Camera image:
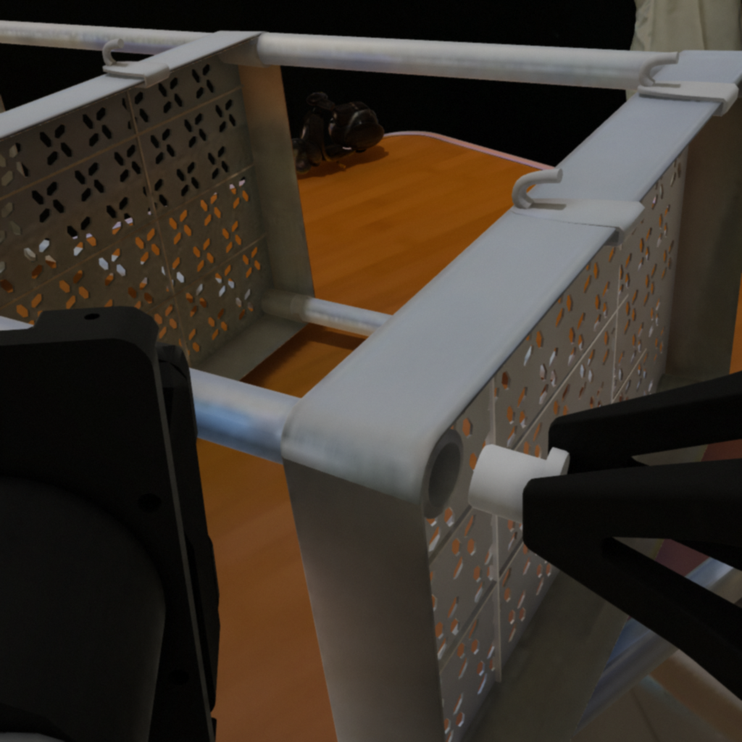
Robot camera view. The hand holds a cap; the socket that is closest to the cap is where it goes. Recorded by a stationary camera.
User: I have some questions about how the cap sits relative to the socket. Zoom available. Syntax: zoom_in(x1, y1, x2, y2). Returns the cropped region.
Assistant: zoom_in(400, 400, 540, 540)
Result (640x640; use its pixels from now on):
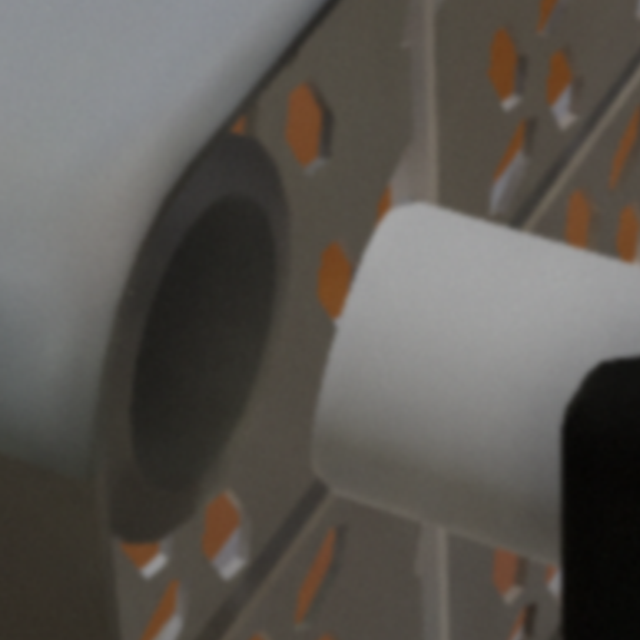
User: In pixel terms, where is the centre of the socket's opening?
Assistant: [202, 342]
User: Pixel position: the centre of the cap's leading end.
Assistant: [355, 340]
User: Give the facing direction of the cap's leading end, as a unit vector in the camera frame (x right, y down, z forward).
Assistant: [-0.92, -0.27, 0.29]
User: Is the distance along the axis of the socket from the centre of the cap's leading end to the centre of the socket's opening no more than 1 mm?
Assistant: no
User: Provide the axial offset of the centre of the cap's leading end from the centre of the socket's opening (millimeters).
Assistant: 8 mm
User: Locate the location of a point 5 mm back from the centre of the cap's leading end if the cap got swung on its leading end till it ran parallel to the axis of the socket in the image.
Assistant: [462, 372]
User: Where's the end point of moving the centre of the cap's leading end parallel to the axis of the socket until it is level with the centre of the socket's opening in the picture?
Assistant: [198, 292]
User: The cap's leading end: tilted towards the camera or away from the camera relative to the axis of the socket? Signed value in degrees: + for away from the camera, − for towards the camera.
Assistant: -12
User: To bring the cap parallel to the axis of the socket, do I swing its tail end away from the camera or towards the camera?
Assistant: towards
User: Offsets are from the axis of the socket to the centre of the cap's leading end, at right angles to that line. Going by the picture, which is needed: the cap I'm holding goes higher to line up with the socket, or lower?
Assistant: lower
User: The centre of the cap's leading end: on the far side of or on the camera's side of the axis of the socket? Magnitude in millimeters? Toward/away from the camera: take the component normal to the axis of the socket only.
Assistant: camera's side, 2 mm
